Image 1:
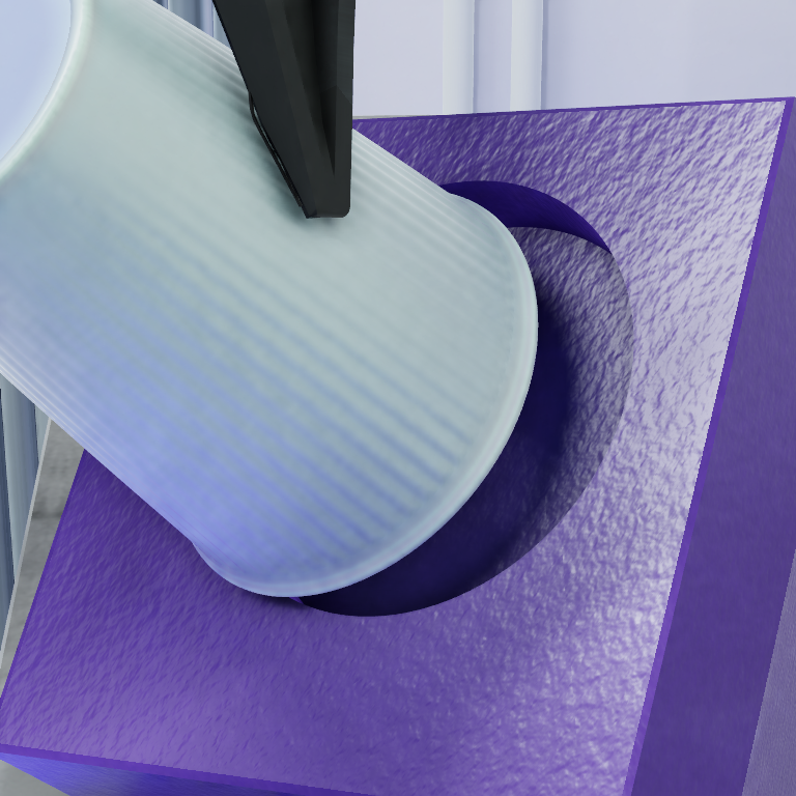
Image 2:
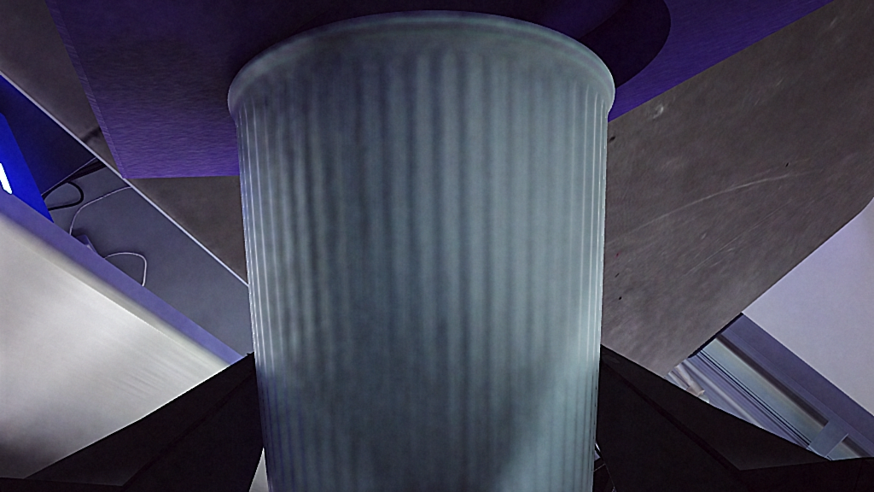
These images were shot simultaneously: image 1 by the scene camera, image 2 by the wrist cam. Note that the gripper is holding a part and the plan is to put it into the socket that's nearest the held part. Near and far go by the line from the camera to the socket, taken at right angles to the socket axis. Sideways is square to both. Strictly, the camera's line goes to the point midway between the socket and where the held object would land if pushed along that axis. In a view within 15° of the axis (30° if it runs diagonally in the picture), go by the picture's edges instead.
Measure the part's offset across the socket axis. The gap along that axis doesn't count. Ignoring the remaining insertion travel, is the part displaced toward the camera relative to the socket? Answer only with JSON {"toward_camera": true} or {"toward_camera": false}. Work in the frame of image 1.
{"toward_camera": false}

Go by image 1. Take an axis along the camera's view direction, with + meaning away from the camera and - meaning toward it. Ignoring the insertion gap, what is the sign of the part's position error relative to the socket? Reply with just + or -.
+

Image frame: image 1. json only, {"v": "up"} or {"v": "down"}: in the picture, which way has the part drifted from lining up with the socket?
{"v": "down"}

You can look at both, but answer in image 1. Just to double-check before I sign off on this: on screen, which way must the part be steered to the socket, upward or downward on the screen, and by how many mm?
Upward, 7.9 mm

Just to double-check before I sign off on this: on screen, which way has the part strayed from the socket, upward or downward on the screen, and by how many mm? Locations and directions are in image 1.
Downward, 7.9 mm

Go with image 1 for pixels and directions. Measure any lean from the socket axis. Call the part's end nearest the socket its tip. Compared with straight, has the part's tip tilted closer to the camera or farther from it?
Closer to the camera.

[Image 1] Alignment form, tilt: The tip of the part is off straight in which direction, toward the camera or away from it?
The tip is off straight by 6° toward the camera.
